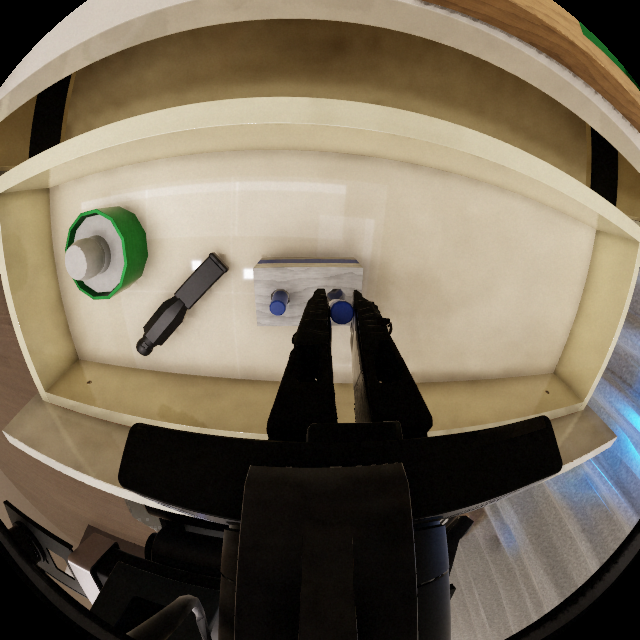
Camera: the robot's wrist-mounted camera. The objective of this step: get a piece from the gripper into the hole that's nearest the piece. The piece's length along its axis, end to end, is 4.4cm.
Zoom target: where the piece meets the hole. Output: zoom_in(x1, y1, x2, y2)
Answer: zoom_in(280, 280, 380, 380)
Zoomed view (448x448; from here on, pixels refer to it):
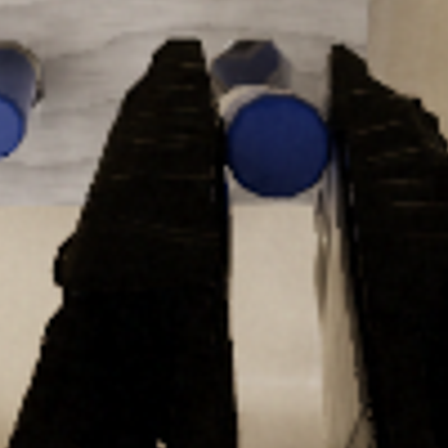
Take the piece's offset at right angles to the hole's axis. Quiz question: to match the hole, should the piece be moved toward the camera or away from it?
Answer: Away from it
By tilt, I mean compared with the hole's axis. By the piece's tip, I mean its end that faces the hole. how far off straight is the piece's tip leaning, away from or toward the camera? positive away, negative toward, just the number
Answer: +18.8°
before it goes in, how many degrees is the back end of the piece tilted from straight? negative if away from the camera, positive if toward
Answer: +18.8°
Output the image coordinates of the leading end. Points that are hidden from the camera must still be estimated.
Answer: (249, 123)
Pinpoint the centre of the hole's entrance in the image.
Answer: (251, 78)
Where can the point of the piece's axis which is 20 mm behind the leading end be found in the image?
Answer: (260, 131)
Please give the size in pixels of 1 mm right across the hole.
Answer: 7.8
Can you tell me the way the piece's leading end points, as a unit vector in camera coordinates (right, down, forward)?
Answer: [0.00, -0.09, 1.00]
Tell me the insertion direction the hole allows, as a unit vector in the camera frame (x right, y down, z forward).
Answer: [-0.04, -0.40, 0.91]
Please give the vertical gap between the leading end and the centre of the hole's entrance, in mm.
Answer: 17.1
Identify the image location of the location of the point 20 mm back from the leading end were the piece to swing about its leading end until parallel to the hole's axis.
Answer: (268, 195)
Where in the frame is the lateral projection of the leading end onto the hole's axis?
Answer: (265, 127)
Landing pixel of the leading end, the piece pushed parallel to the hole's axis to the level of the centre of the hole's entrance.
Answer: (236, 75)
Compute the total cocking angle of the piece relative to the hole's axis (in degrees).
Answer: 19.0
